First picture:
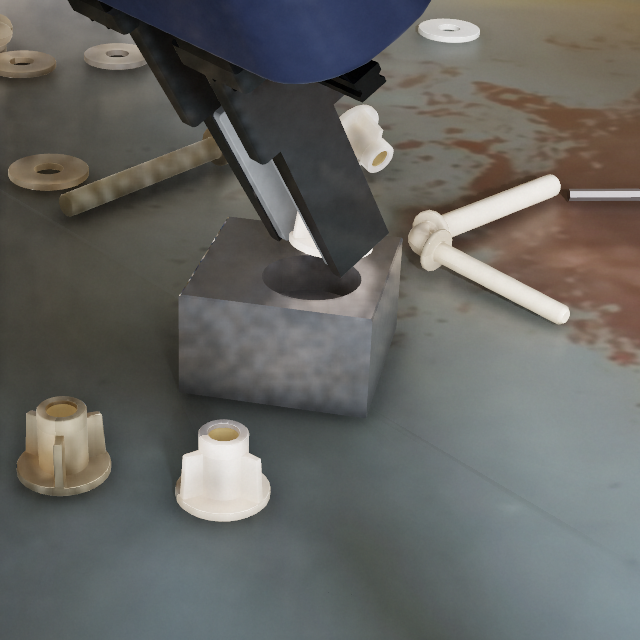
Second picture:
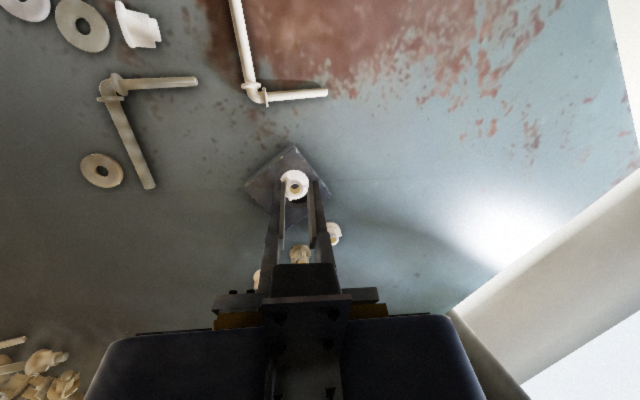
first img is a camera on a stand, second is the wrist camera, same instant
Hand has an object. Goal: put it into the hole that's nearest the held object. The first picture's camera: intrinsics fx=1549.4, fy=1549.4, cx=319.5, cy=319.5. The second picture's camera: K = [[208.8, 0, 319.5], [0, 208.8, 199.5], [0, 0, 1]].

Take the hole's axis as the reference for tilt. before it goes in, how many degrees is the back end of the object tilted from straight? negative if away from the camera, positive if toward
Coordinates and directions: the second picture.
+7°
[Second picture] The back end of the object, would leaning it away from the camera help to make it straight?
Yes
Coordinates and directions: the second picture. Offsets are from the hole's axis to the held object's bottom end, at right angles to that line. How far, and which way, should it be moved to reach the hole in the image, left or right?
3 mm right
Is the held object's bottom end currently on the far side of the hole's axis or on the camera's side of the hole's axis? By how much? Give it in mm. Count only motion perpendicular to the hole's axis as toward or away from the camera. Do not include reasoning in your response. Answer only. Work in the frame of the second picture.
Camera's side, 11 mm
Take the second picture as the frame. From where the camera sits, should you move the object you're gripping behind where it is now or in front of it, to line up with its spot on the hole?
Behind
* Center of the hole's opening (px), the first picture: x=311, y=277
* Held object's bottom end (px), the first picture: x=330, y=244
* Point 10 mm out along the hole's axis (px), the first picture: x=313, y=244
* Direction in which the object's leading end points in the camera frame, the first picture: [-0.13, 0.91, 0.39]
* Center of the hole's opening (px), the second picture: x=299, y=193
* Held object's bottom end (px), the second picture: x=294, y=184
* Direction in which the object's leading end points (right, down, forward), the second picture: [-0.14, -0.25, 0.96]
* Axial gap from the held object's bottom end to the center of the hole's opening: 5 mm
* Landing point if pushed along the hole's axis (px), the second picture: x=294, y=182
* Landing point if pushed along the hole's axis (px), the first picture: x=329, y=262
